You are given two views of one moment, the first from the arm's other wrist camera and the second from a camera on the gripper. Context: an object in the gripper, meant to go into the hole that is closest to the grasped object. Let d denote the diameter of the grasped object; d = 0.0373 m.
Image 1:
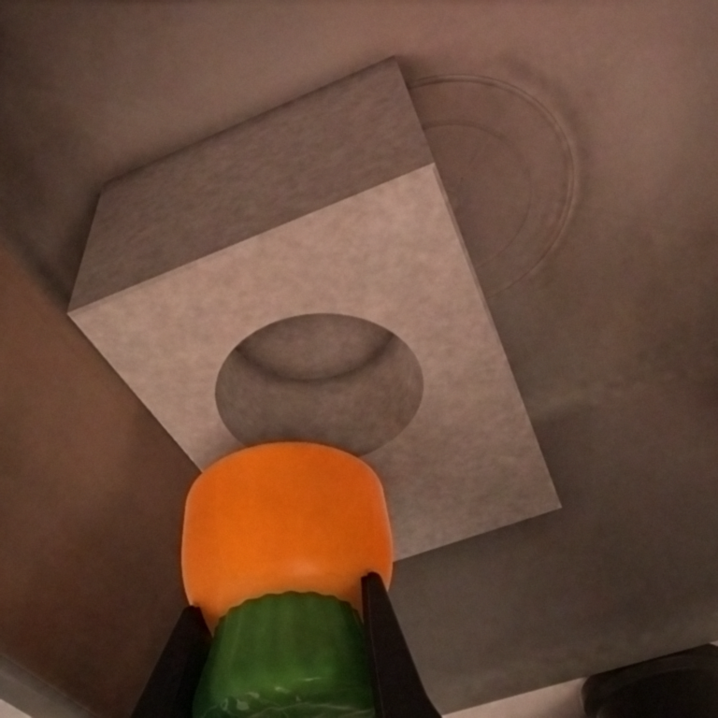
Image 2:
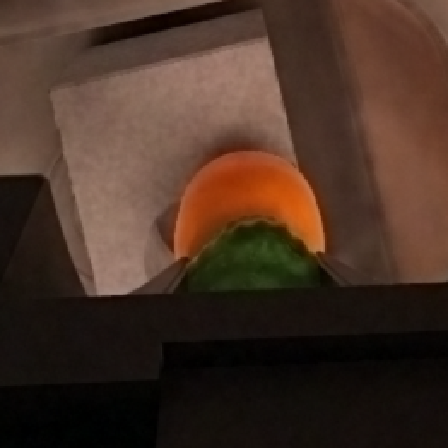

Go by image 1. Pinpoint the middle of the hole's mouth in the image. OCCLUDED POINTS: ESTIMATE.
[320, 395]
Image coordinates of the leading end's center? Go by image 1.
[285, 502]
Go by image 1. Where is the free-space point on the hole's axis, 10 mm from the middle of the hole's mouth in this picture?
[324, 434]
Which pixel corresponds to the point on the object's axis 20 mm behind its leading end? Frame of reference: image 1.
[292, 599]
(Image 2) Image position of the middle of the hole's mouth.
[211, 257]
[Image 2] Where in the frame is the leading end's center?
[248, 219]
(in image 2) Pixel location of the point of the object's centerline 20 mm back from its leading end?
[249, 257]
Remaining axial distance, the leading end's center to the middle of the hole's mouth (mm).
10.1 mm
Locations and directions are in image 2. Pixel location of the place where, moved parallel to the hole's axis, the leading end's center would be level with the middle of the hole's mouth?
[248, 200]
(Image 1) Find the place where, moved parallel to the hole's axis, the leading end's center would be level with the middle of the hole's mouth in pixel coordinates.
[283, 461]
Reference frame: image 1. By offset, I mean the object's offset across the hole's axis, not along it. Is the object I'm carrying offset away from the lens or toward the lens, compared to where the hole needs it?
It's offset away from the lens.
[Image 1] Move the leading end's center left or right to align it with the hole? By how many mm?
7.8 mm right
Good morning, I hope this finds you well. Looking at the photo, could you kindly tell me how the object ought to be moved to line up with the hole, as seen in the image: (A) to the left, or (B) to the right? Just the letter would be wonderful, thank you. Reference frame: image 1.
B
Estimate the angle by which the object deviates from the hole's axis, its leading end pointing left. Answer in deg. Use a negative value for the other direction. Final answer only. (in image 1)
1
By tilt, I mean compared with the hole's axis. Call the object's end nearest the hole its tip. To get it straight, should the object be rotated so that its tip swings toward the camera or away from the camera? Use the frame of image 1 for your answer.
Away from the camera
